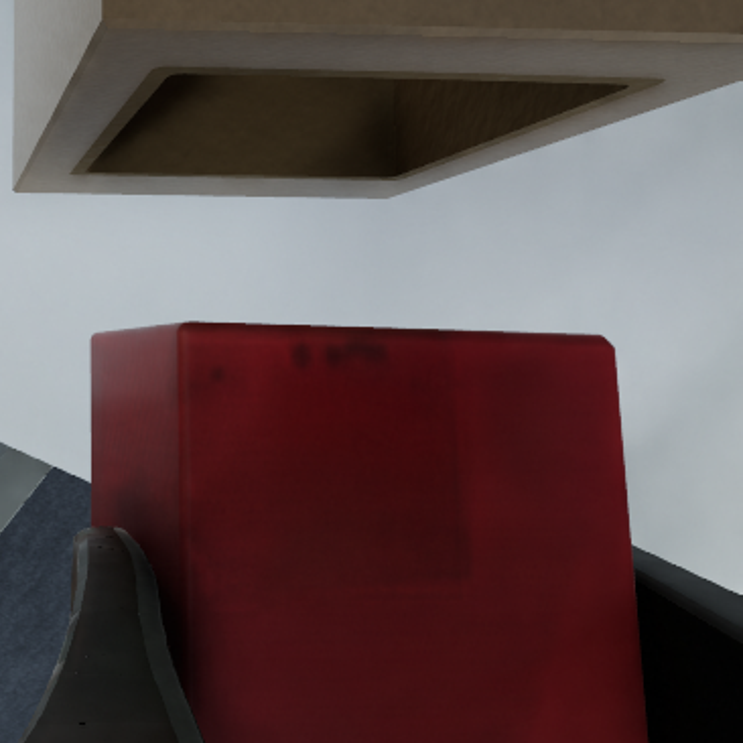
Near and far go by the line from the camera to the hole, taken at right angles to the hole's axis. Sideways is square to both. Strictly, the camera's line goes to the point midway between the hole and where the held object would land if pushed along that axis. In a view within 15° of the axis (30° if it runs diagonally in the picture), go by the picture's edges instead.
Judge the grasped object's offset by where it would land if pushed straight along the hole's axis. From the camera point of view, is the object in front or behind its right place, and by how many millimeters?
In front, 4.7 mm

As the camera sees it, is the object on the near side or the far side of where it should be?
the near side

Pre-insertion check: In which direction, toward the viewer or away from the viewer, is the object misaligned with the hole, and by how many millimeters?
Toward the viewer, 4.7 mm
